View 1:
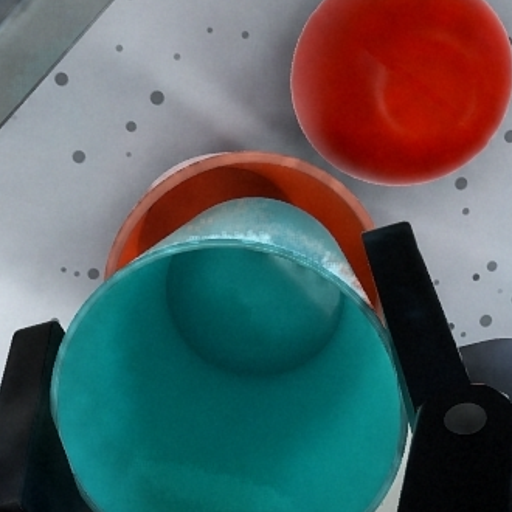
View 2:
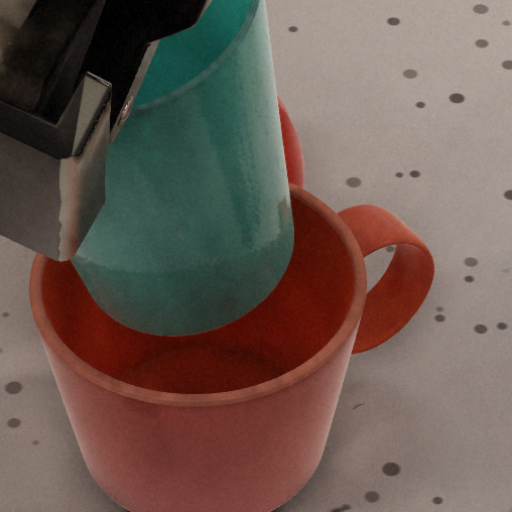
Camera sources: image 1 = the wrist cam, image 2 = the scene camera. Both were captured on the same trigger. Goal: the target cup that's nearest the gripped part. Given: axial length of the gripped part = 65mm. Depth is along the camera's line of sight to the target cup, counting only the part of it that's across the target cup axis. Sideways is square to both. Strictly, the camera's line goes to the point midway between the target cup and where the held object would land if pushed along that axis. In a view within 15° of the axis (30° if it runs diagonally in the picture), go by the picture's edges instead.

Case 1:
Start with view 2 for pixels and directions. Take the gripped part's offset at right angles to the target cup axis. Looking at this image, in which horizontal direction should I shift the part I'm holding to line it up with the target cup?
To the right.
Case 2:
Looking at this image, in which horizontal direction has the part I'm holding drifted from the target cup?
To the left.
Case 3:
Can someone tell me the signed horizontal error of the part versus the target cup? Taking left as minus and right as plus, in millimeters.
-1 mm
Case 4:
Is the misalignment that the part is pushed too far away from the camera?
Yes
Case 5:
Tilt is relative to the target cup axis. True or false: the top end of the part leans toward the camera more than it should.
True
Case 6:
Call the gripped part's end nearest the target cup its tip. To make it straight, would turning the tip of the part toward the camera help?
Yes
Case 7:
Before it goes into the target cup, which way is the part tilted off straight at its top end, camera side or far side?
Camera side
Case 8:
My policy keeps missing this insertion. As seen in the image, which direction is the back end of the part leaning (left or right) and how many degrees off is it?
Left, 10 degrees
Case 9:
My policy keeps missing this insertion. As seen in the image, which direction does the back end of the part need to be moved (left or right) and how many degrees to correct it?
Right, 10 degrees
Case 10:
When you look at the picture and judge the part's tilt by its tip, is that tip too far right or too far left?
The tip is too far right.
